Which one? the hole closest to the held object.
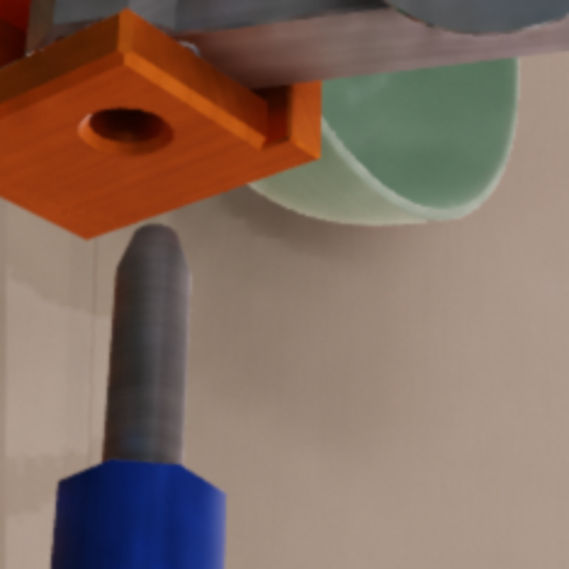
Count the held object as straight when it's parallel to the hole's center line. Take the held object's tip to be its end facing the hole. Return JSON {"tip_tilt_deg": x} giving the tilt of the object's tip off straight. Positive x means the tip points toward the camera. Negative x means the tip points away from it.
{"tip_tilt_deg": -15}

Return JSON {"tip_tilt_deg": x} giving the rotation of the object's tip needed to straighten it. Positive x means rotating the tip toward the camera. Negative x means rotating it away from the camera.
{"tip_tilt_deg": 15}

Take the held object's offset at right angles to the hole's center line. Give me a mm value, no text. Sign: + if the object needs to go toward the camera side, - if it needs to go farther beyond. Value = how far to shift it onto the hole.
-5.4

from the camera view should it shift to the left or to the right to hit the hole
to the left

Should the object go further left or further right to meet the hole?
left

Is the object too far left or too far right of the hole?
right
